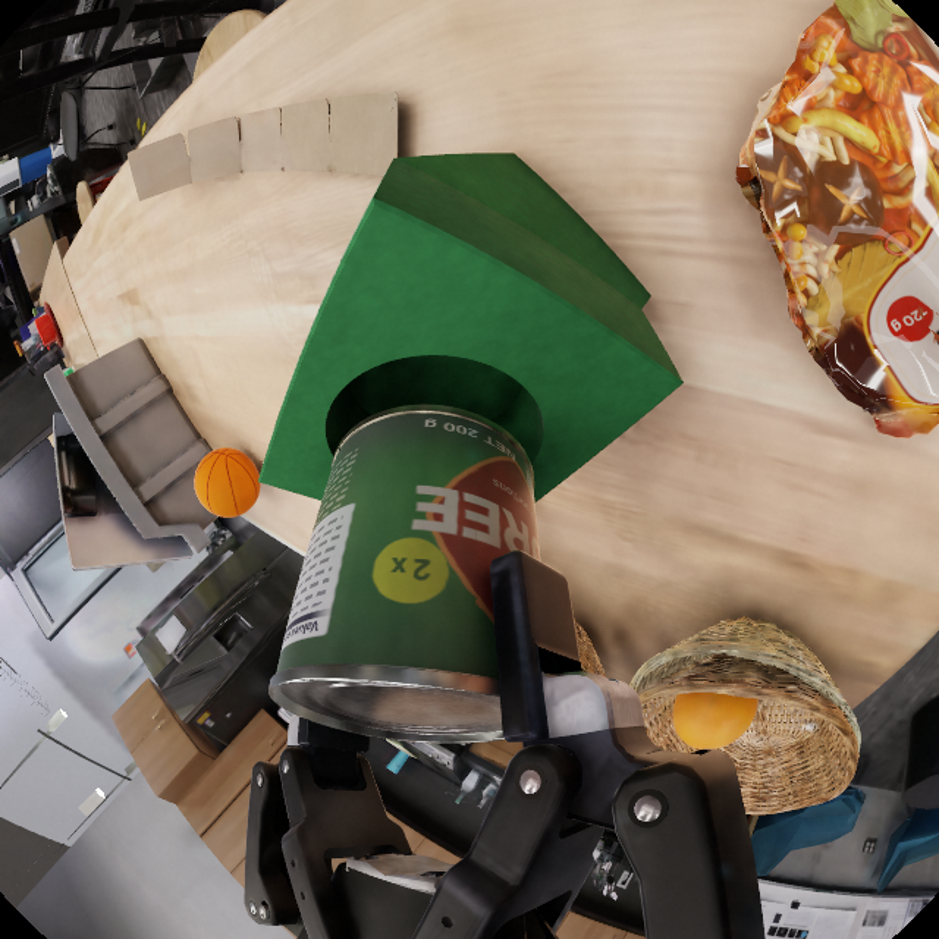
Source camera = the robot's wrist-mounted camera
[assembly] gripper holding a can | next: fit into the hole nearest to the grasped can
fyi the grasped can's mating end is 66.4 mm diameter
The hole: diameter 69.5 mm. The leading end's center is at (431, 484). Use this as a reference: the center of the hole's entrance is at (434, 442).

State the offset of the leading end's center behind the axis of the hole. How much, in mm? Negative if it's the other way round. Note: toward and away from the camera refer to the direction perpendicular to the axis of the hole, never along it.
+12.2
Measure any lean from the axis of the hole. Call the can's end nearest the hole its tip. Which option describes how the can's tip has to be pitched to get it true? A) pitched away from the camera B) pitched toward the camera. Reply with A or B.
B
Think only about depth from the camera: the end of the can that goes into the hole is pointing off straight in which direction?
Away from the camera
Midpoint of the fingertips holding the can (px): (417, 585)
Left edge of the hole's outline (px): (327, 441)
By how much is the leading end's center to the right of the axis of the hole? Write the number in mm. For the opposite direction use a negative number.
-0.7
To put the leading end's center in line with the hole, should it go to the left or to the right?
Right
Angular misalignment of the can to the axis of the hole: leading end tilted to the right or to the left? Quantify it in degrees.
Right, 4°
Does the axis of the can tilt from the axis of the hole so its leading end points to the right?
Yes
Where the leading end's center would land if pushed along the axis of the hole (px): (432, 465)
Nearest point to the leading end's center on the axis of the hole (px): (434, 461)
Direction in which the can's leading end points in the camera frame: [0.02, -0.71, 0.70]
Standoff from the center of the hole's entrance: 7.8 mm
